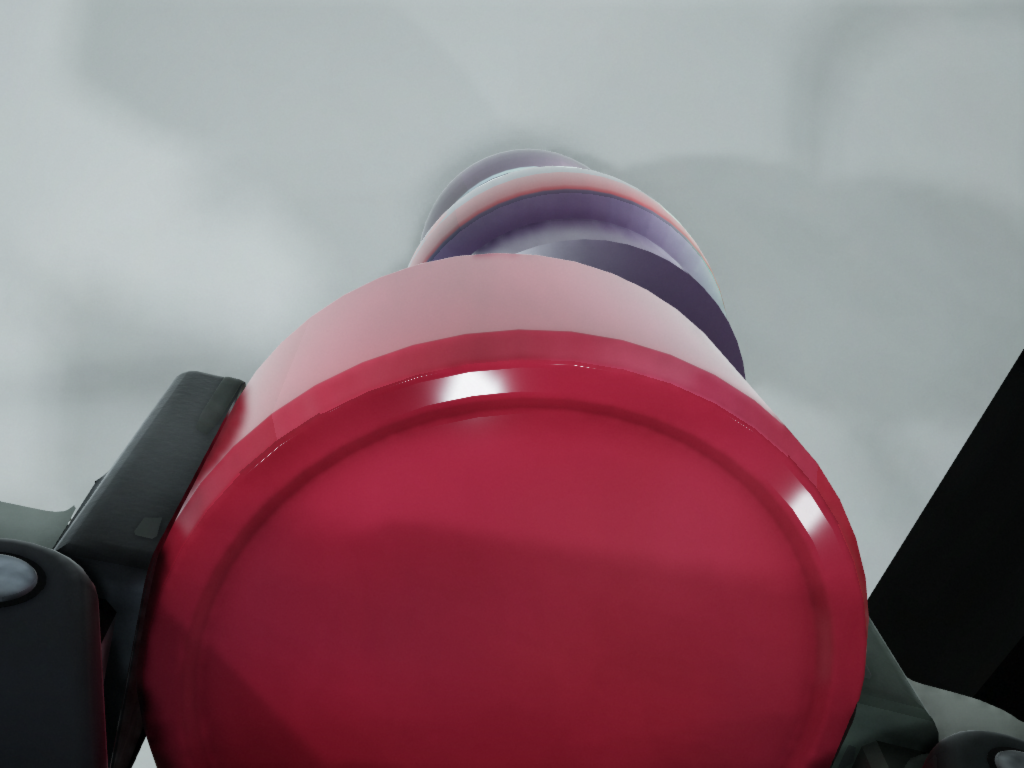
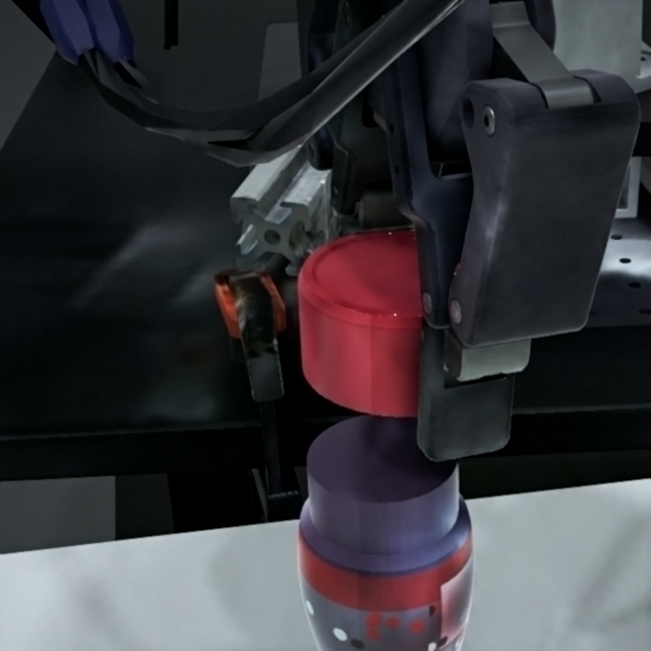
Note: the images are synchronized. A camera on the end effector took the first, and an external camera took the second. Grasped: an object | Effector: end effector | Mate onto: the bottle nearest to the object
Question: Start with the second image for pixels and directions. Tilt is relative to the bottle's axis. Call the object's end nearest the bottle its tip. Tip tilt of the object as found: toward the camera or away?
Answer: As found, the tip is tilted 3° toward the camera.
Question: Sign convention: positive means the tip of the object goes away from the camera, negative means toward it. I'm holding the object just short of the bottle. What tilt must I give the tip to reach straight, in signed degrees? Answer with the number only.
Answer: 3
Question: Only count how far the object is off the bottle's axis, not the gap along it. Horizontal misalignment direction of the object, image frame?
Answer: right
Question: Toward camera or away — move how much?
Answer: 9.8 mm away from the camera.
